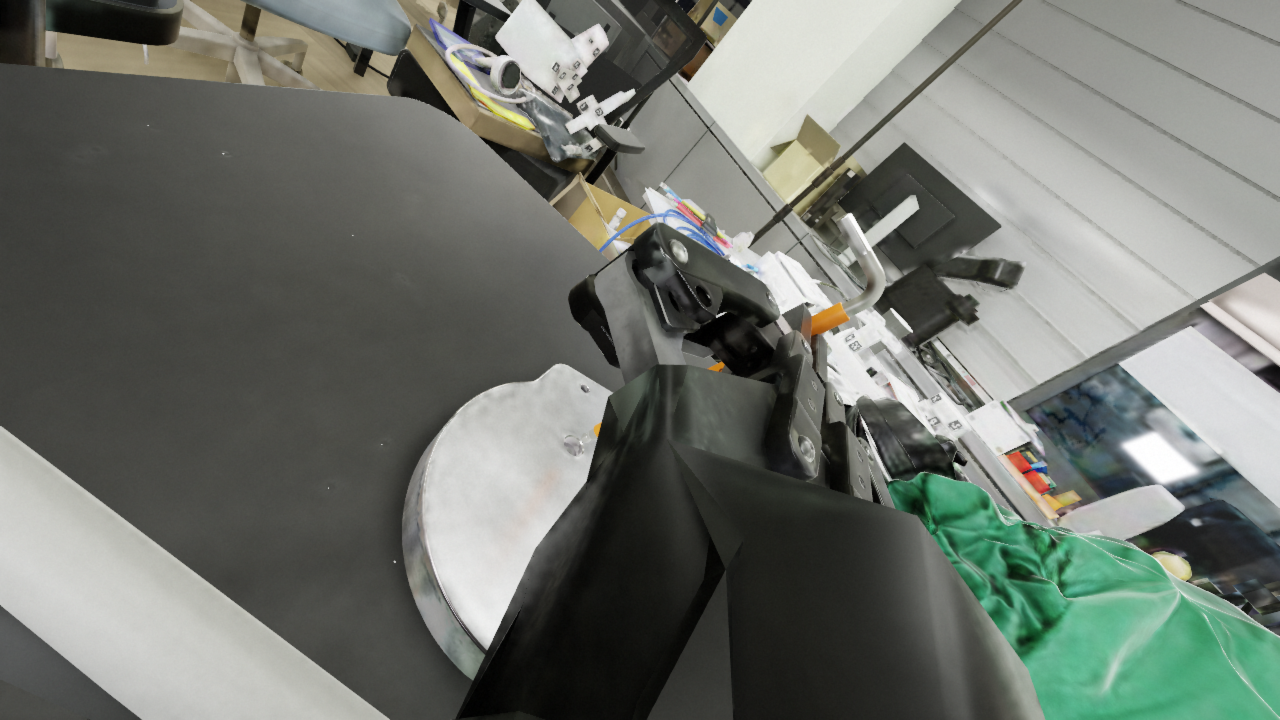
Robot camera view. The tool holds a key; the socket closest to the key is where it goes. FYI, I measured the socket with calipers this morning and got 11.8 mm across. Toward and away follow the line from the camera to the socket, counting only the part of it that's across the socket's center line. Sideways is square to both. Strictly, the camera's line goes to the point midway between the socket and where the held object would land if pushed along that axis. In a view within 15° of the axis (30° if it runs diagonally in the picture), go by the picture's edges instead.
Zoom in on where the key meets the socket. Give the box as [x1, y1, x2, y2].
[510, 400, 610, 500]
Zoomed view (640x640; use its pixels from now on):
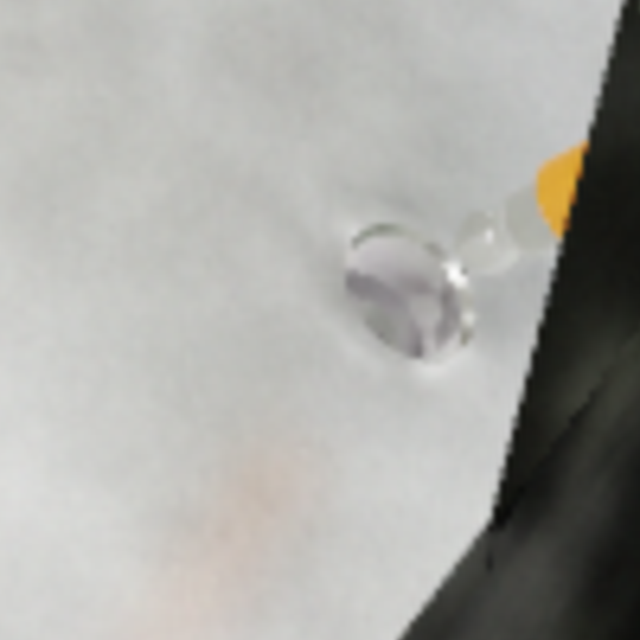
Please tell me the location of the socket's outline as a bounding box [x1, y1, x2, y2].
[350, 230, 468, 355]
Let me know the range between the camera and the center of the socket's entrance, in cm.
25.0 cm
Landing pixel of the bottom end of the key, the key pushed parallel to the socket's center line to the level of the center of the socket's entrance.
[416, 298]
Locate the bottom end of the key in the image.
[470, 250]
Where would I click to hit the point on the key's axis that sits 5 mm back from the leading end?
[512, 229]
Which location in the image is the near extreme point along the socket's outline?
[372, 325]
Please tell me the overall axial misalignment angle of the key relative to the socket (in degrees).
11.6
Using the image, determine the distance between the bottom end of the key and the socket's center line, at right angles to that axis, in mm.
1
